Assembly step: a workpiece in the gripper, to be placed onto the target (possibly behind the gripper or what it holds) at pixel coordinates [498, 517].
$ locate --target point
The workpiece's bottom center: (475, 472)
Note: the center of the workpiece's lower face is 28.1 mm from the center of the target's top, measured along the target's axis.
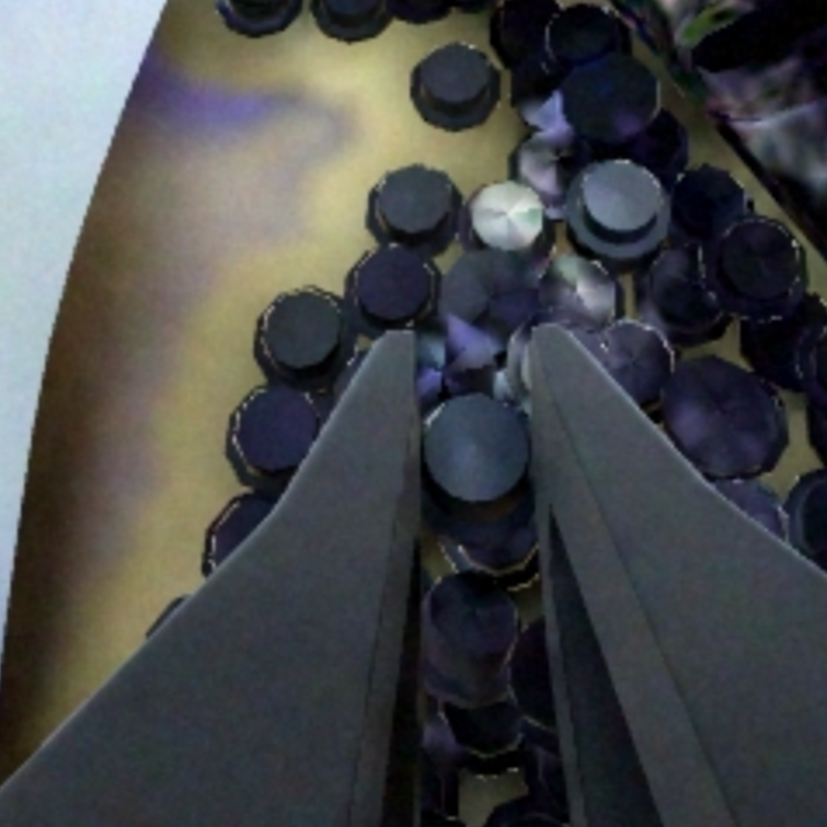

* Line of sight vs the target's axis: 11 degrees
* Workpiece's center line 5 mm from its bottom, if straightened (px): (475, 458)
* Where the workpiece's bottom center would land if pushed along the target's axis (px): (473, 535)

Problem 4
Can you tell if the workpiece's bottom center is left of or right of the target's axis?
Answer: Left

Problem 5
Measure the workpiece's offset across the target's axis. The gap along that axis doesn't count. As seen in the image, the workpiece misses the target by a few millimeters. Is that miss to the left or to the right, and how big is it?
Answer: To the left, 3 mm

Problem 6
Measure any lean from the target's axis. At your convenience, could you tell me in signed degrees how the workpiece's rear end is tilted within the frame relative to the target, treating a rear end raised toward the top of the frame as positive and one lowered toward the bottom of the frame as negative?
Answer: +10°

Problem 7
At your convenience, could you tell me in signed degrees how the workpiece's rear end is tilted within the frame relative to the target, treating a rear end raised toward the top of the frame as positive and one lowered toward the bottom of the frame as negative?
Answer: +10°

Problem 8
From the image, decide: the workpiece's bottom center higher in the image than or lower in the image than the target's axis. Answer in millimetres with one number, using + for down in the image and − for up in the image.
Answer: 2

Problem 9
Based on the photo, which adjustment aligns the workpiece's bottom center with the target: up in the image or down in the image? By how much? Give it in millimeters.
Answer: Up, 2 mm
